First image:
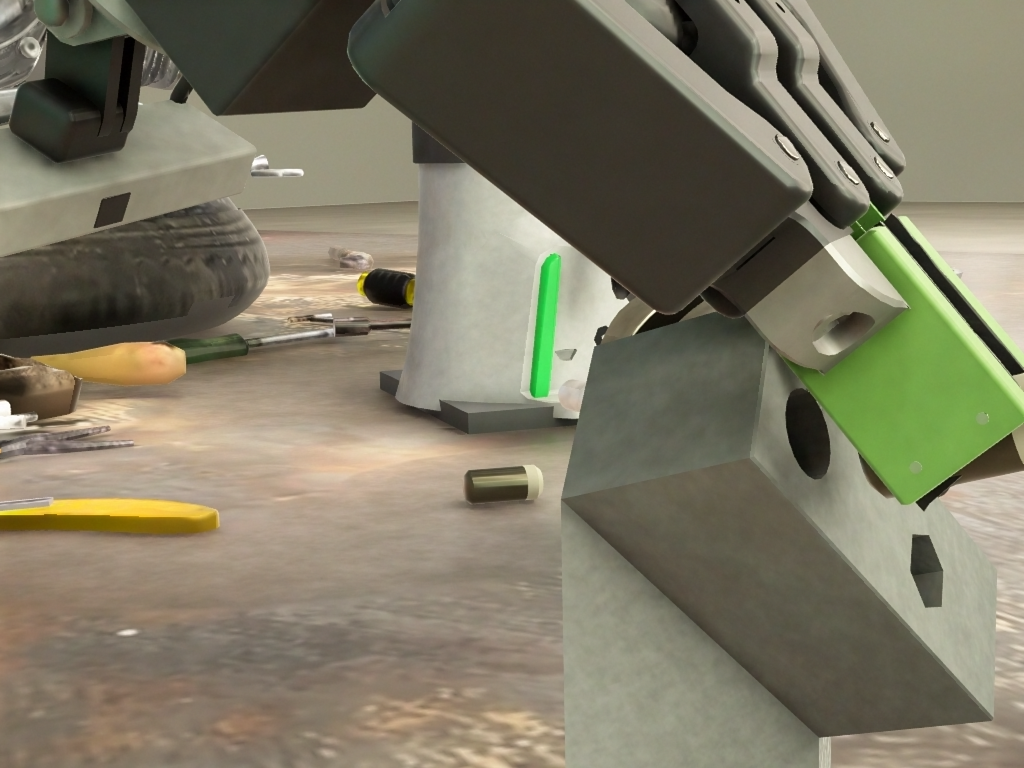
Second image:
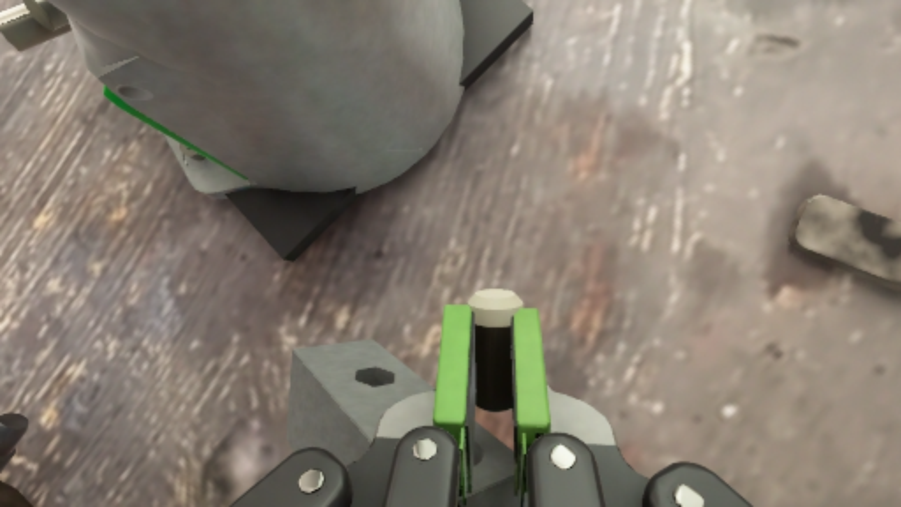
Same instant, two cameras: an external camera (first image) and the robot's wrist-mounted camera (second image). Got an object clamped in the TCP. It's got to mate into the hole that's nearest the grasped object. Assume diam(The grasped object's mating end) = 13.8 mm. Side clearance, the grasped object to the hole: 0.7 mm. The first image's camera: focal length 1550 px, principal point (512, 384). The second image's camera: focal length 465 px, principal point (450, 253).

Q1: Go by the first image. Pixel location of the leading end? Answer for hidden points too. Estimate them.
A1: (867, 456)

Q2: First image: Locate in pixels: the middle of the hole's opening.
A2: (808, 433)

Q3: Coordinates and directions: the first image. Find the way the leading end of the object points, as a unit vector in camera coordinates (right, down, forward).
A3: [-0.86, 0.23, 0.45]

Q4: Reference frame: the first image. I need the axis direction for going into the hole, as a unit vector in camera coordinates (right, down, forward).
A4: [-0.79, 0.22, 0.58]

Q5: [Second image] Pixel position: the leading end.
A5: (495, 403)

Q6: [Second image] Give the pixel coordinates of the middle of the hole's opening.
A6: (454, 449)

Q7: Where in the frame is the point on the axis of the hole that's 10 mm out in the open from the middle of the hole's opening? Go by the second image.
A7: (459, 414)

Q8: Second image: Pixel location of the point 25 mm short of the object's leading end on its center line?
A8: (495, 311)

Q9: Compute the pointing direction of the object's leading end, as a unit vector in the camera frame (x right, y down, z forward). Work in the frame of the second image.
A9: [0.01, 0.99, 0.15]

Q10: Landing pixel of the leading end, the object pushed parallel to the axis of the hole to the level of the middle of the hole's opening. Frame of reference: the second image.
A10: (488, 446)

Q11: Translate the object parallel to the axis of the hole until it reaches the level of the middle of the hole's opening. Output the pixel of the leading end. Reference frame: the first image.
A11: (794, 472)

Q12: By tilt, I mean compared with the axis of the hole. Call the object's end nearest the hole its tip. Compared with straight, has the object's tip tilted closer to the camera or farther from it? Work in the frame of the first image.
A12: Closer to the camera.

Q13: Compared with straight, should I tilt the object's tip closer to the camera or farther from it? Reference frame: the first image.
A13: Farther from the camera.

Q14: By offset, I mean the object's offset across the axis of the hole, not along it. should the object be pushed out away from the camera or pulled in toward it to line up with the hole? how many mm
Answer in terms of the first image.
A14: pushed out away from the camera, 8.0 mm

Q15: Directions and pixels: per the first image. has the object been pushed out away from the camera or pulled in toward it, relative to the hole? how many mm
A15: pulled in toward the camera, 8.0 mm
